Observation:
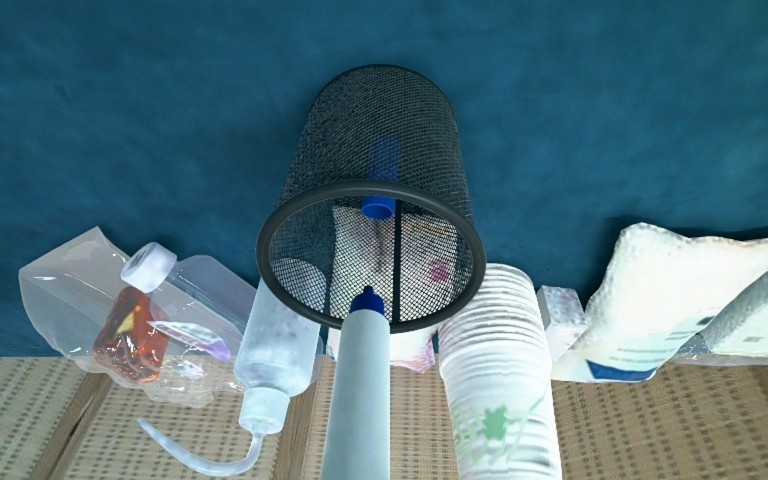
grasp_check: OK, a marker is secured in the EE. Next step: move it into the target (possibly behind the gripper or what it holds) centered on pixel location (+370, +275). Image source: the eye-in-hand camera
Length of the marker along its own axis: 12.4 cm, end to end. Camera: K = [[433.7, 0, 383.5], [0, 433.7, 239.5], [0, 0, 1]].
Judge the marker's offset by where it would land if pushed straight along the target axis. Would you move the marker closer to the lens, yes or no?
Yes
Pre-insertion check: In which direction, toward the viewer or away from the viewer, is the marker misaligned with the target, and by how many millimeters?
Away from the viewer, 4 mm
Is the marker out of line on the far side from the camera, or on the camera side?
On the far side from the camera, 4 mm.
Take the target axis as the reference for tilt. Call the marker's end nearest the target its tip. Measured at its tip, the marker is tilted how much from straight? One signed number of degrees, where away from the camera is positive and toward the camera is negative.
+17°
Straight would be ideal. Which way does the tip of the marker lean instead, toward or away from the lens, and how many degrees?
Away from the lens, 17°
